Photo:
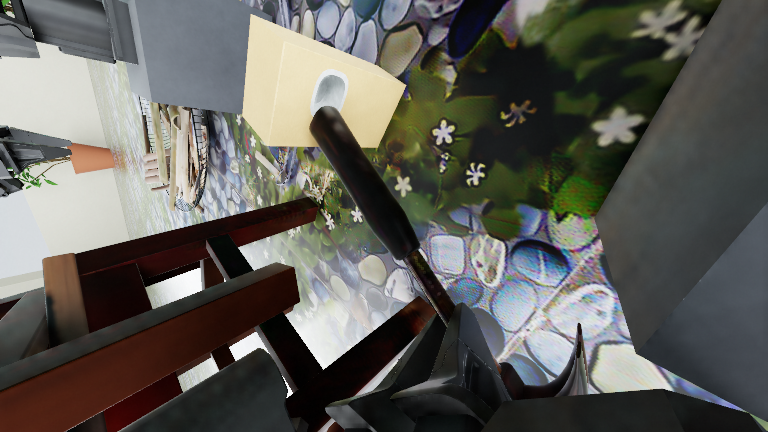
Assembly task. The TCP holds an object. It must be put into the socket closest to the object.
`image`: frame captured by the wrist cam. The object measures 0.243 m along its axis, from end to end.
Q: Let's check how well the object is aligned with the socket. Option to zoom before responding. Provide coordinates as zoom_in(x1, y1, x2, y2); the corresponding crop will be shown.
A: zoom_in(260, 50, 460, 250)
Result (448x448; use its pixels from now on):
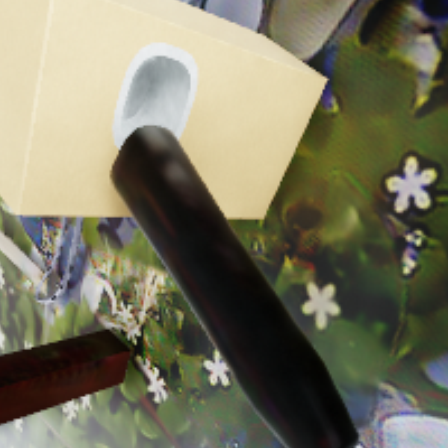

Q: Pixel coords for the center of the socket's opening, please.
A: [156, 105]

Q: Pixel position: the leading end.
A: [140, 156]

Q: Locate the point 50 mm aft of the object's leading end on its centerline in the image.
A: [207, 261]

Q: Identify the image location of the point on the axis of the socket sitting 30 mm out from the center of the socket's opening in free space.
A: [207, 150]

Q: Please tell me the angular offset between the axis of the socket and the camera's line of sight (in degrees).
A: 42 degrees

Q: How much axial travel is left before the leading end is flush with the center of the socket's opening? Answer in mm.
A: 3.3 mm

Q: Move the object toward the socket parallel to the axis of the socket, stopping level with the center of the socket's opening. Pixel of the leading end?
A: [135, 151]

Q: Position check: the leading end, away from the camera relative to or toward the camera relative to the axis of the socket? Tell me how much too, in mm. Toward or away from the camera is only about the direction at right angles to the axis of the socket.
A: Away, 5.0 mm

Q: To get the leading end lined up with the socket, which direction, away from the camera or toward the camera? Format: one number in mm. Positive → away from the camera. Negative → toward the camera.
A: -5.0

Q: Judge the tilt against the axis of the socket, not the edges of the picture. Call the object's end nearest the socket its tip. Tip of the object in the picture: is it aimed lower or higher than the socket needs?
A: higher

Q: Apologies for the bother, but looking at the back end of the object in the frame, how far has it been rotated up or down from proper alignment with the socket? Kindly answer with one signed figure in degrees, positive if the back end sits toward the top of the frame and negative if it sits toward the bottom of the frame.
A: -12°

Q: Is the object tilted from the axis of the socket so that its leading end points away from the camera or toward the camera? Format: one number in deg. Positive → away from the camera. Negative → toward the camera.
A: -3

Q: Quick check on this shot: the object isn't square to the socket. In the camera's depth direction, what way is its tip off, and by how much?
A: Toward the camera, 3°

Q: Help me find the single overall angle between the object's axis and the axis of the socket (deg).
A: 12 degrees
